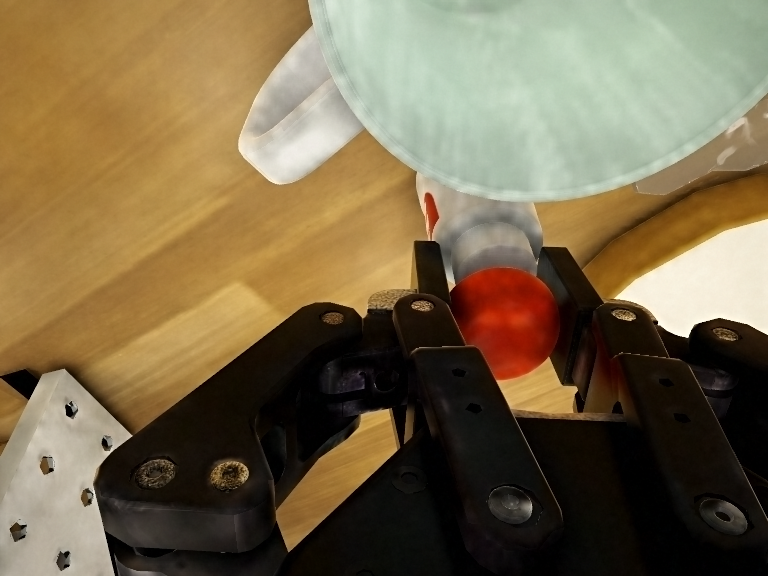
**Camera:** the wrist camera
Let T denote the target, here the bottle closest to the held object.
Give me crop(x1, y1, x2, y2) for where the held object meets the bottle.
crop(410, 230, 580, 400)
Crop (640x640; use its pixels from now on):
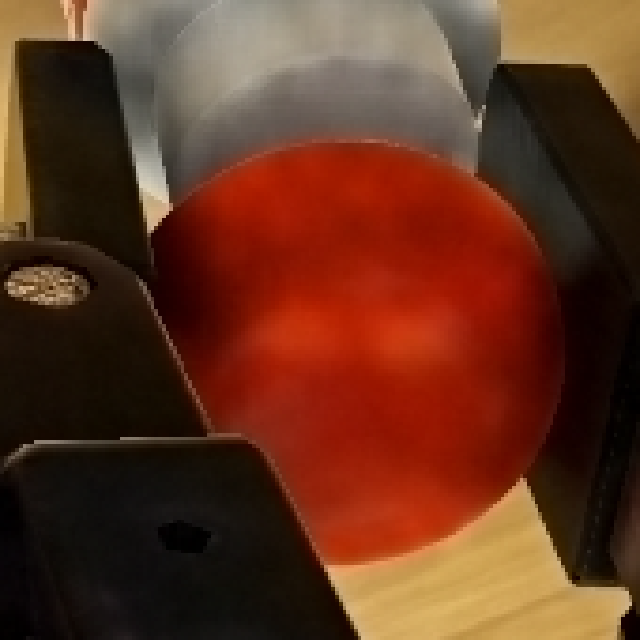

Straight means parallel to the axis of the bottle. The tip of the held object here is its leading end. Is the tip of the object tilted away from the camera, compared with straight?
Yes

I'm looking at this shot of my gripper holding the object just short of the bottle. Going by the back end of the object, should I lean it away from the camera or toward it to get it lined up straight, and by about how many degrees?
Away from the camera, 15°

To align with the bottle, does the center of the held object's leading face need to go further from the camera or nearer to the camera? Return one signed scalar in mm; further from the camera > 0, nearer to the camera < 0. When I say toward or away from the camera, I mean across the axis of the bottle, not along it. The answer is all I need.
-2.9

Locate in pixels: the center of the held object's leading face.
(328, 334)

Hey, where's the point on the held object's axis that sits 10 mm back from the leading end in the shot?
(353, 412)

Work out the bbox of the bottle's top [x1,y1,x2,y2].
[170, 56, 483, 292]

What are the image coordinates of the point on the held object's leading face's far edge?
(378, 508)

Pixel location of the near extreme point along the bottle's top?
(294, 63)

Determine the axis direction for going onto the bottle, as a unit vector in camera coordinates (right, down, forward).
[-0.05, -0.67, 0.74]

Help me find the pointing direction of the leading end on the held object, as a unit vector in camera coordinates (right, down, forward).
[0.01, -0.45, 0.89]

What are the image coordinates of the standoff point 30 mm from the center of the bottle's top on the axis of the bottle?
(417, 505)

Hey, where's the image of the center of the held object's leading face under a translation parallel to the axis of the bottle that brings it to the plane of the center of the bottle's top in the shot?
(297, 218)

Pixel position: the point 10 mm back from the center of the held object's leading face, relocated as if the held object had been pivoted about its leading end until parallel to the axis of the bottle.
(357, 444)
